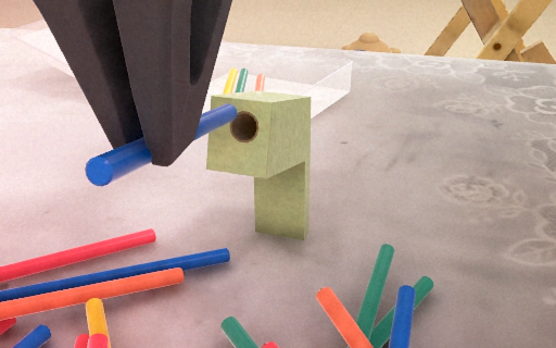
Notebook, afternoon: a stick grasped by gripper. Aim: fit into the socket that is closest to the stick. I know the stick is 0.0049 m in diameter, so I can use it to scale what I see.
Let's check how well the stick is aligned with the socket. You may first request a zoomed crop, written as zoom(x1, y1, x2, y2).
zoom(160, 50, 270, 160)
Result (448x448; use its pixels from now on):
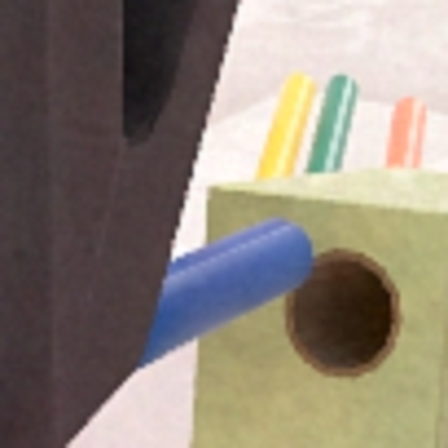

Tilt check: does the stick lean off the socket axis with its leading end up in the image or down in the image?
up

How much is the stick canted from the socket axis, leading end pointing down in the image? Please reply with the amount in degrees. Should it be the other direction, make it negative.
-4.8

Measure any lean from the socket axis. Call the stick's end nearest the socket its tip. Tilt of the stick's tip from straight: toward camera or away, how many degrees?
Away, 6.2°

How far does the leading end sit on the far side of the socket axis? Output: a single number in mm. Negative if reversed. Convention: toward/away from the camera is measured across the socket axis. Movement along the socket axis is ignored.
0.9

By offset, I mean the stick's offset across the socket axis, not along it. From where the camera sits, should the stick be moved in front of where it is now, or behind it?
in front
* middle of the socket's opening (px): (342, 314)
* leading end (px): (280, 254)
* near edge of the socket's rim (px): (393, 304)
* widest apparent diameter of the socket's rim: 112 px
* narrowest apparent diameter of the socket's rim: 100 px
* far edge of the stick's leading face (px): (245, 261)
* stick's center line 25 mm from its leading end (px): (159, 310)
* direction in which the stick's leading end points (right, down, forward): [0.20, -0.21, 0.95]
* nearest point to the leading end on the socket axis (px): (306, 322)
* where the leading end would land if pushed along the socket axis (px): (317, 248)
